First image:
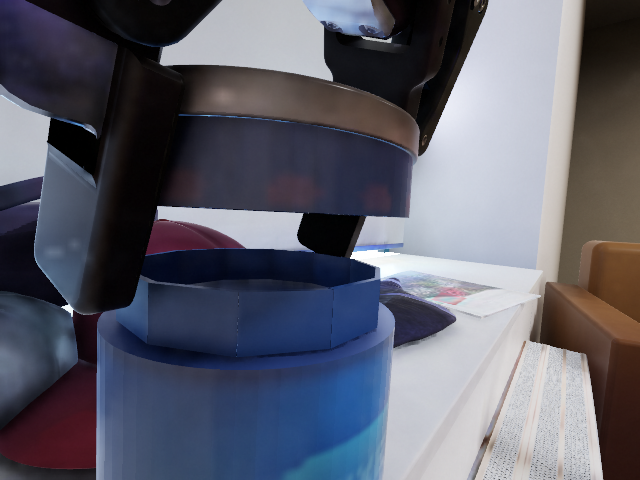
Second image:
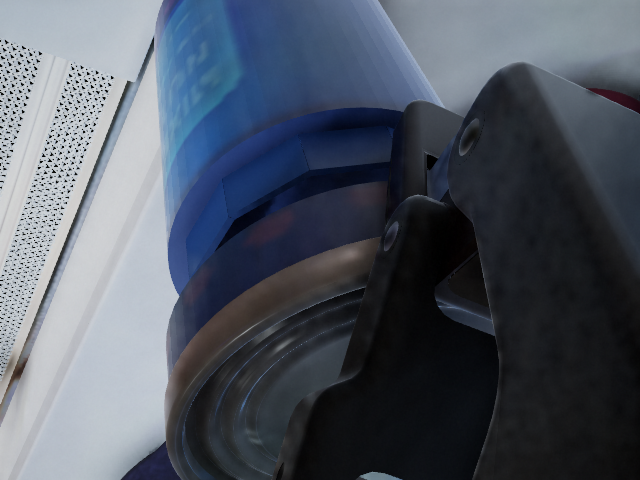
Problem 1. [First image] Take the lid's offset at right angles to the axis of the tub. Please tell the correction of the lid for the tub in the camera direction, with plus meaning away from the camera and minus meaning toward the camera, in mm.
+3.1 mm

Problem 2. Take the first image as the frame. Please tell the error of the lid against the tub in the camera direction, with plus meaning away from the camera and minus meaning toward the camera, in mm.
-3.1 mm
